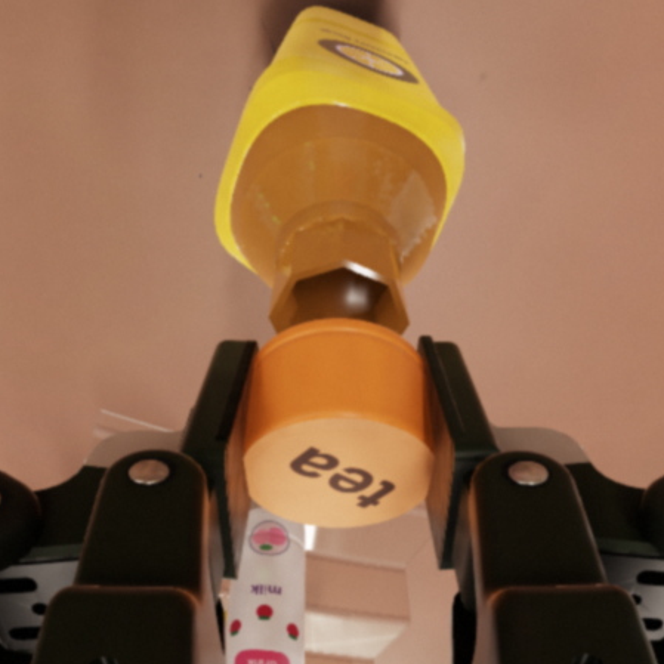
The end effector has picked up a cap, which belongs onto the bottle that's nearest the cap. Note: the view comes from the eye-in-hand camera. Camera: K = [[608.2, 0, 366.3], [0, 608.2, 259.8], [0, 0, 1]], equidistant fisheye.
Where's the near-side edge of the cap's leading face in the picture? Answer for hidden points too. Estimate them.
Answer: (336, 314)
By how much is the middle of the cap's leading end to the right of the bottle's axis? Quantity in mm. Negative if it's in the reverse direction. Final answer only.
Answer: -0.6
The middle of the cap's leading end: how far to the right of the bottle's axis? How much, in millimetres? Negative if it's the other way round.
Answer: -0.6
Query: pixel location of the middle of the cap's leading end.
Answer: (337, 381)
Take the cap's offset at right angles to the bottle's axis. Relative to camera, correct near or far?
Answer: Near
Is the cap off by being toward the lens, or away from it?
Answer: Away from the lens, 5.8 mm.
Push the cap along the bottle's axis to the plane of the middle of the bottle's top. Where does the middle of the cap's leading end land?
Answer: (337, 345)
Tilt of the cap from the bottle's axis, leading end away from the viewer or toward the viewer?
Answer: toward
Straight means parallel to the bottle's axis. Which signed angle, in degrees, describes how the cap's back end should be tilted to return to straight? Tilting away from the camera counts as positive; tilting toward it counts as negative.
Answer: -6°
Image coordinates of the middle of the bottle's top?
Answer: (339, 320)
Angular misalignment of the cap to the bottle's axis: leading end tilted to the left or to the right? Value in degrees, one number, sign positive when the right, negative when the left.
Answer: 0
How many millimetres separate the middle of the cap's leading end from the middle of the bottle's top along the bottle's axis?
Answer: 10.3 mm
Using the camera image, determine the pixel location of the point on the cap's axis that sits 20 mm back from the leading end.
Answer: (338, 476)
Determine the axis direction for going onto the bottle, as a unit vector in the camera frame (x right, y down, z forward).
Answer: [-0.05, -0.50, 0.87]
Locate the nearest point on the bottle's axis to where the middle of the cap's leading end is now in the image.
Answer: (340, 356)
